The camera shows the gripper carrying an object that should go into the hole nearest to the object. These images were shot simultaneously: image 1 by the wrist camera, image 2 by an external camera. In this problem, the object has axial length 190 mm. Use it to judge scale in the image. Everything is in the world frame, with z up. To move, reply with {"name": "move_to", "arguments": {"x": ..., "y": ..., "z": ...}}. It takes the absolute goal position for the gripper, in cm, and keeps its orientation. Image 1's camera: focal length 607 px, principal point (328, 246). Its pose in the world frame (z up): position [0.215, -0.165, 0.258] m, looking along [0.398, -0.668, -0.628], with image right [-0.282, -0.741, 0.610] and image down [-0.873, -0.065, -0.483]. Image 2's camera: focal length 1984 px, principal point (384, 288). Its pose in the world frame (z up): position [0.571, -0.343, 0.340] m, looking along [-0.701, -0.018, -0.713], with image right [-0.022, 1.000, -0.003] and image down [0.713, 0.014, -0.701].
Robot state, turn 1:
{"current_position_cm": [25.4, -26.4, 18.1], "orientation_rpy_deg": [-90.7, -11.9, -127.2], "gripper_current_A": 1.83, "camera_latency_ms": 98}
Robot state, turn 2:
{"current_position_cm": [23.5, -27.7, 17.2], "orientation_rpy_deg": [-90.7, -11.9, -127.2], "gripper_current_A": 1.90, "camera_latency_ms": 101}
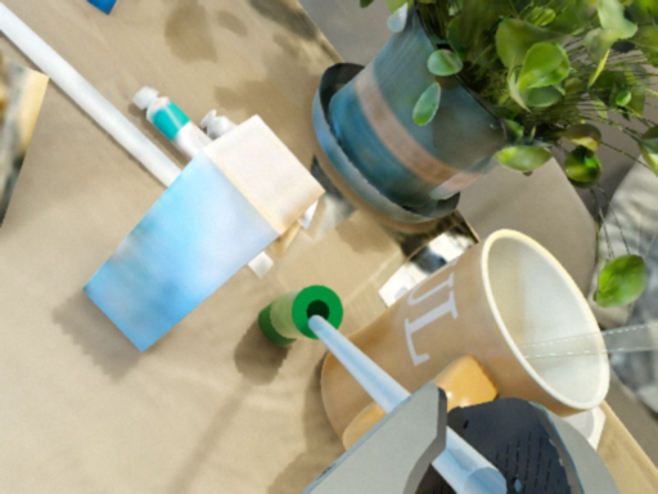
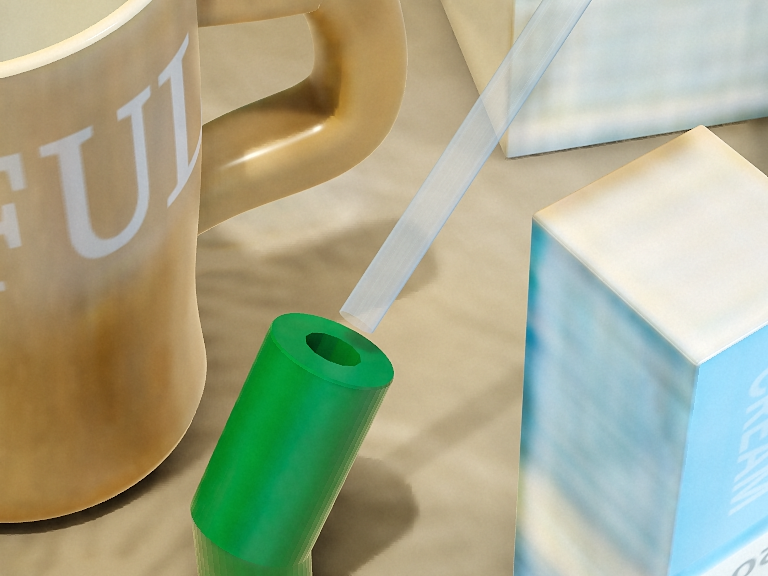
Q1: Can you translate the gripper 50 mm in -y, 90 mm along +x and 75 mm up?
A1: {"name": "move_to", "arguments": {"x": 32.5, "y": -32.7, "z": 24.7}}

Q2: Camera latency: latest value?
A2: 101 ms

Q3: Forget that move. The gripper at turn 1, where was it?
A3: [25.4, -26.4, 18.1]
